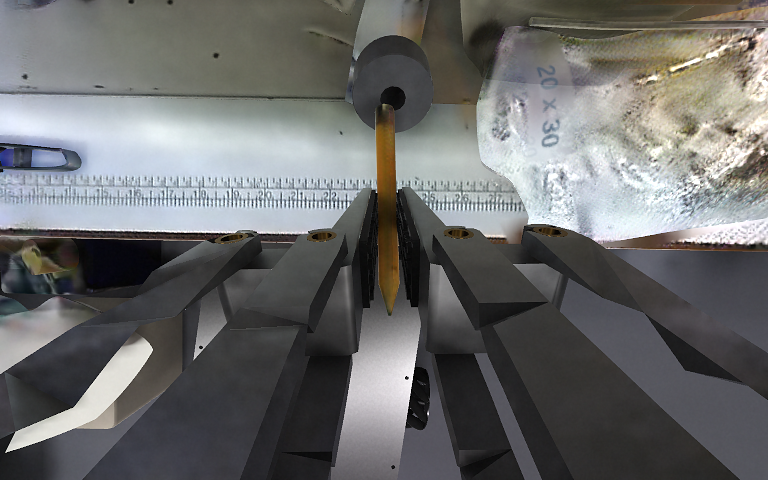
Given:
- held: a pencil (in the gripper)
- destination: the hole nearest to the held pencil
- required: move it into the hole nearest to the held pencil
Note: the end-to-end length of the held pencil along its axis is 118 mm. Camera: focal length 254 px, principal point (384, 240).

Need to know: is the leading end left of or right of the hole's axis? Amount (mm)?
left, 5.4 mm

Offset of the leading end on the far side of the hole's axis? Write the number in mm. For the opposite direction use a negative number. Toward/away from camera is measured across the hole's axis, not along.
0.4

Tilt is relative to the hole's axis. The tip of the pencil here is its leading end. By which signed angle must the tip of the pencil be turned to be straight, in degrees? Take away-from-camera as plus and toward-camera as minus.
+15°

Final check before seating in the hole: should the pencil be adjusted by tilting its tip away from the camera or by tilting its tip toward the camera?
It should be adjusted by tilting its tip 15° away from the camera.

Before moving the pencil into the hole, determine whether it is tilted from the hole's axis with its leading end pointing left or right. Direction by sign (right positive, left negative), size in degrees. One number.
1

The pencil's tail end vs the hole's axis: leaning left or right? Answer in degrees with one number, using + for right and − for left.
-1
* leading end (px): (384, 109)
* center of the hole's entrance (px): (392, 99)
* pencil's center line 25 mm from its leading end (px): (385, 146)
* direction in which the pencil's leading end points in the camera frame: [-0.02, -0.97, 0.23]
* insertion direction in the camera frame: [-0.02, -0.87, 0.49]
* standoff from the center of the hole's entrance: 8.7 mm
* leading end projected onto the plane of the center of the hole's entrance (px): (384, 100)
